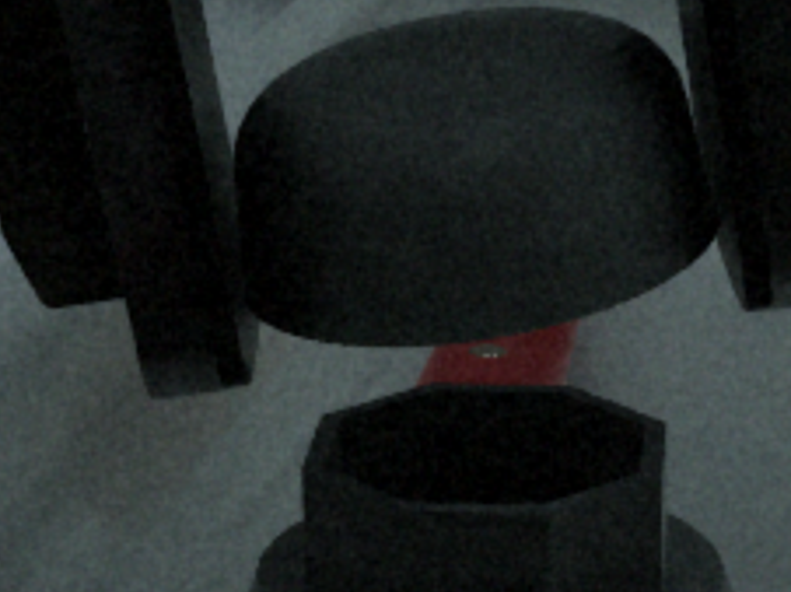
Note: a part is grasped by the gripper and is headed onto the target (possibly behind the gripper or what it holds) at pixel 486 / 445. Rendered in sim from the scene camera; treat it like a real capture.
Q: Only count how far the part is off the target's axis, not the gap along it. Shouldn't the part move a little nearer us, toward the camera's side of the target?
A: No
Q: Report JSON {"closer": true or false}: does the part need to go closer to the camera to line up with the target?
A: {"closer": false}
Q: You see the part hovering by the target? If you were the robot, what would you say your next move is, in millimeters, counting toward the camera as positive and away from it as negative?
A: -1.6 mm
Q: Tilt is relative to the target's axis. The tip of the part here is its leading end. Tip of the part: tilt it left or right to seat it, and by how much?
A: Left by 8°
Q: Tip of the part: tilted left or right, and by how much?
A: Right by 8°
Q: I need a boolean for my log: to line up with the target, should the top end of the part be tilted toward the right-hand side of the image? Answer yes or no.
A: yes
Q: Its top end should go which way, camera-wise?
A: Away from the camera.
